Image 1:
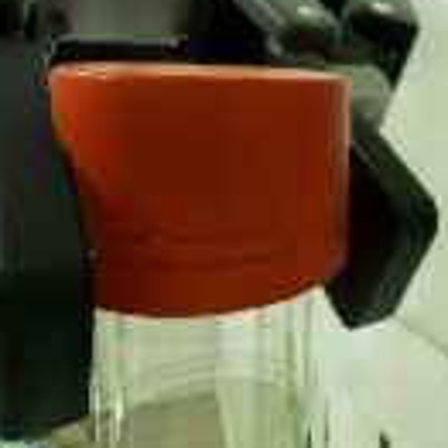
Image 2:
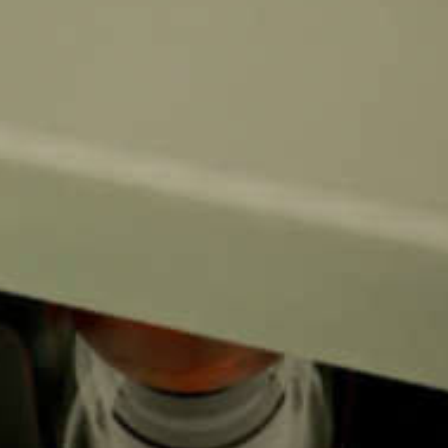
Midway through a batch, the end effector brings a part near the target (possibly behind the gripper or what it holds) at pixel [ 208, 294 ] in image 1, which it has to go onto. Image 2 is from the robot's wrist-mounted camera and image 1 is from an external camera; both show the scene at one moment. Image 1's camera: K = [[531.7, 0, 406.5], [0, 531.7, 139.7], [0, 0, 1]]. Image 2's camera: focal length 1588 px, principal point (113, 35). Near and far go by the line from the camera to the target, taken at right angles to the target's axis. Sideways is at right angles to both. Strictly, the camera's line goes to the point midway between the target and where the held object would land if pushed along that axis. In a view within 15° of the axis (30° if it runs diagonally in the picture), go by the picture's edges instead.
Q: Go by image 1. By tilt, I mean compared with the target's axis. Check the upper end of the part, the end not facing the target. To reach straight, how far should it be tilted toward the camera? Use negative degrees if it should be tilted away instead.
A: -2°

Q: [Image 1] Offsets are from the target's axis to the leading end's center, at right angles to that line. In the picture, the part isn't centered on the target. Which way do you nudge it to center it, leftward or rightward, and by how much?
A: Leftward, 0.8 mm

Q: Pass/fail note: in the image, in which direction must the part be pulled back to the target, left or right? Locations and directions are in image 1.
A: Left

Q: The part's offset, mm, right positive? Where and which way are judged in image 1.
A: 0.8 mm

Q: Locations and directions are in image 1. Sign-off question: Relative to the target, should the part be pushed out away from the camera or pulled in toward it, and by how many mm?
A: Out away from the camera, 4.1 mm

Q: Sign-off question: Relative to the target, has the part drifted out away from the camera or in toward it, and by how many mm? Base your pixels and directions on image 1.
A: In toward the camera, 4.1 mm

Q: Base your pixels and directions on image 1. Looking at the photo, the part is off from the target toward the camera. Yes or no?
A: Yes
